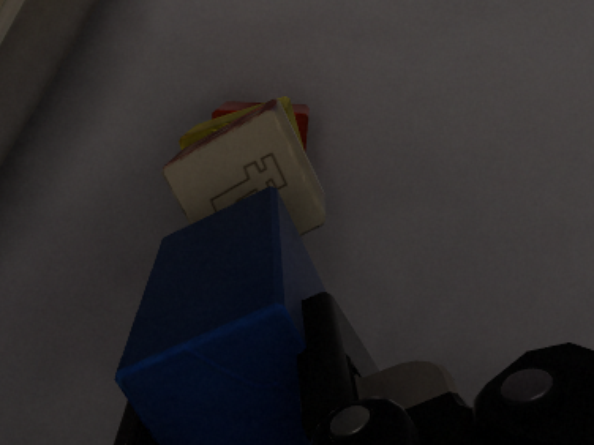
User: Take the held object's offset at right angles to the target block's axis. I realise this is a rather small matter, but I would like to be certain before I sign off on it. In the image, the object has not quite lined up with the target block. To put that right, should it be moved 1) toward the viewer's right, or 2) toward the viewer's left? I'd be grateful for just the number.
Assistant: 2
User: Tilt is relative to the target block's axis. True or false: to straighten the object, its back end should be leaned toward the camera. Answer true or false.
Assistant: true
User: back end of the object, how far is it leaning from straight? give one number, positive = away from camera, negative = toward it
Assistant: +4°
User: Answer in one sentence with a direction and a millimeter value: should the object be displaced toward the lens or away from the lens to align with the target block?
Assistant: It should be displaced 13.4 mm toward the lens.
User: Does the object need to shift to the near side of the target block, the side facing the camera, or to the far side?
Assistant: near
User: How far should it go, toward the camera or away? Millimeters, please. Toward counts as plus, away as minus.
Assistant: +13.4 mm
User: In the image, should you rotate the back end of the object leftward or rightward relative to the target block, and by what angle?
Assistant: Leftward, 6°
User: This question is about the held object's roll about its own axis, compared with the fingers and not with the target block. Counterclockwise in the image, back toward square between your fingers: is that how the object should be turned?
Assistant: Yes
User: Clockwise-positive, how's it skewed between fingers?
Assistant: +3°
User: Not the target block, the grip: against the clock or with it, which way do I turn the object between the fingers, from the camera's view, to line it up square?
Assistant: against
